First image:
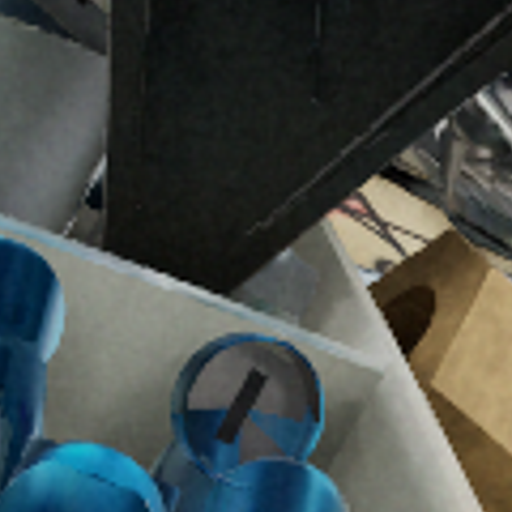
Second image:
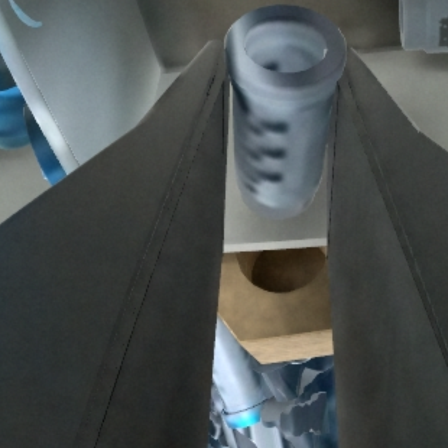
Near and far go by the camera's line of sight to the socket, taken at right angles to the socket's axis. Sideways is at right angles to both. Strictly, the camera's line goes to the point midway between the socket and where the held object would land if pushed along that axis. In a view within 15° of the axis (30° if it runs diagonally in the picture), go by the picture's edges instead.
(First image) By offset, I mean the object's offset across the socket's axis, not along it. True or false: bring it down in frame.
False

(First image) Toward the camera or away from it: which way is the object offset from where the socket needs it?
Away

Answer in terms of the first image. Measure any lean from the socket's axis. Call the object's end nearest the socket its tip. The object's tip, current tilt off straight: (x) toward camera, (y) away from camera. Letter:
x

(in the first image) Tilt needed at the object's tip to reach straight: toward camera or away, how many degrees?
Away, 10°

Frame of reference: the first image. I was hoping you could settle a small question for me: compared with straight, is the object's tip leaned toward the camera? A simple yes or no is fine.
Yes

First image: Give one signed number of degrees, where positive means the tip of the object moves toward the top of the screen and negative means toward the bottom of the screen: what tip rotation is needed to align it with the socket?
-10
